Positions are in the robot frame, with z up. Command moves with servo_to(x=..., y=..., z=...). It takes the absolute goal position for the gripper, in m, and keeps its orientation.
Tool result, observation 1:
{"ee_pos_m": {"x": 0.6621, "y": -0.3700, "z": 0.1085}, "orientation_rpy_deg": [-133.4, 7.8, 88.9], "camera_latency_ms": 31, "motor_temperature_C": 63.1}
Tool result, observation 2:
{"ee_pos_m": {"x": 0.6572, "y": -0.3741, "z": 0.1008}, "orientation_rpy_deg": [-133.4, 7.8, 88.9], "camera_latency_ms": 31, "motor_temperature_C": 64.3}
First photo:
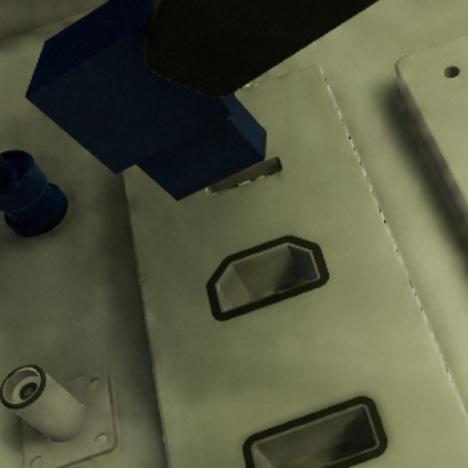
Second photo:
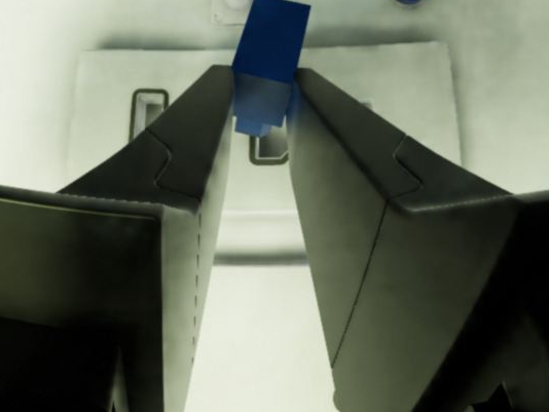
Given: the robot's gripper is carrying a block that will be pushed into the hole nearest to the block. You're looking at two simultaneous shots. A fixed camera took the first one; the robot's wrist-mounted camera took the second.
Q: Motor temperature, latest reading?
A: 64.3 C

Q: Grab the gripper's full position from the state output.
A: {"x": 0.6572, "y": -0.3741, "z": 0.1008}

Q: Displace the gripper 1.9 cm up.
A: servo_to(x=0.6572, y=-0.3741, z=0.1198)
